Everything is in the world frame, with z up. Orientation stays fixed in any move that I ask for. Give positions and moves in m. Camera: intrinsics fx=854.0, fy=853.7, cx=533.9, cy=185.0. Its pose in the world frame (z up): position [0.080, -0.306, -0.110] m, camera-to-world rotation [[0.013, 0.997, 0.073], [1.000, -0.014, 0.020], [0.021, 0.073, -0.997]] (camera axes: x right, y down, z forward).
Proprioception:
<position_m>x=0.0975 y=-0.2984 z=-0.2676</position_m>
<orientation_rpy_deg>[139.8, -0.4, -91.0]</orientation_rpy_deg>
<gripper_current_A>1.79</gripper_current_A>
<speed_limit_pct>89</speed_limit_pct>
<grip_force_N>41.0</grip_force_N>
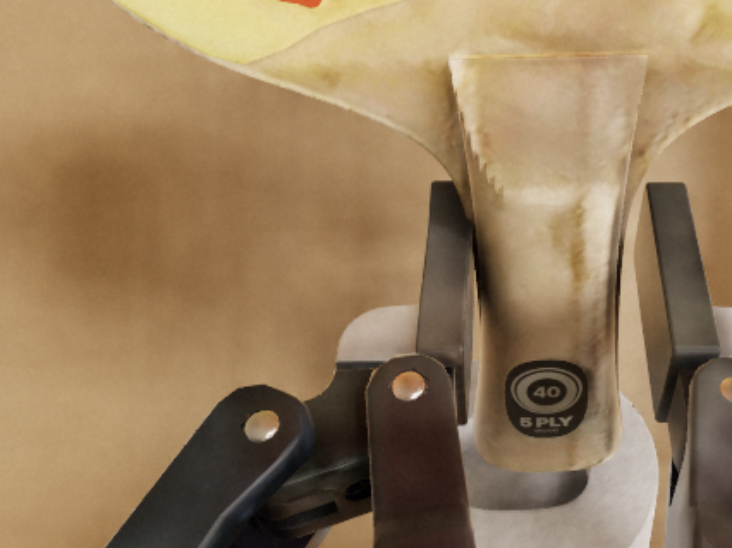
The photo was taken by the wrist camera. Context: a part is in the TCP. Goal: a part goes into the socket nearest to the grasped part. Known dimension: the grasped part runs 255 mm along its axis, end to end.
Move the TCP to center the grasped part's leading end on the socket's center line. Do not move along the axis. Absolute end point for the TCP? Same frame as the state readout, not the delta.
x=0.0971 y=-0.3052 z=-0.2682
